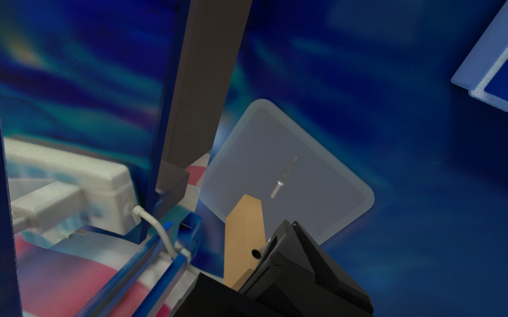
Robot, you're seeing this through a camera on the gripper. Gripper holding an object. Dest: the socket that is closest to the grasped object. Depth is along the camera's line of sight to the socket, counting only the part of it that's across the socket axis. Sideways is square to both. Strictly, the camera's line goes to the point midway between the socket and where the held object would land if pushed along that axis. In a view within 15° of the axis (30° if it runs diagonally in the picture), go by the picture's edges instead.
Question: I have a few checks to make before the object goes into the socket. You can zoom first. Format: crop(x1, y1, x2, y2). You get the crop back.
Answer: crop(220, 190, 320, 290)
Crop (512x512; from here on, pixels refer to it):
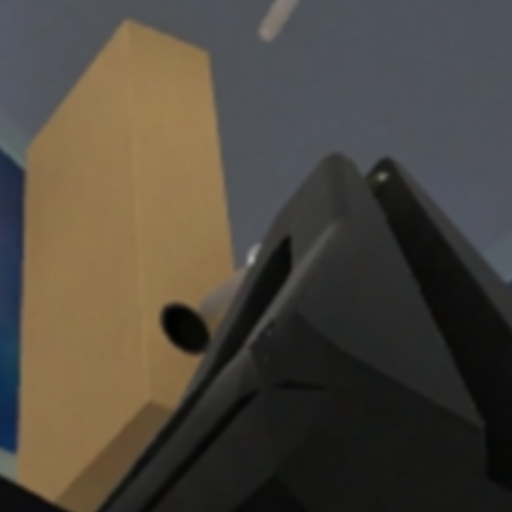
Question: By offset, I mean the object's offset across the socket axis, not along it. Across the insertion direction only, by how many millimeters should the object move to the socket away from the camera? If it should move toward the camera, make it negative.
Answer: -3.1 mm
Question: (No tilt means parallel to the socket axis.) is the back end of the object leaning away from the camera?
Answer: no
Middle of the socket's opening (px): (185, 328)
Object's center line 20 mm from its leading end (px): (276, 257)
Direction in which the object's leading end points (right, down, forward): [-0.49, 0.59, 0.65]
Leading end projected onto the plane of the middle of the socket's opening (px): (196, 320)
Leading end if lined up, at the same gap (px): (193, 319)
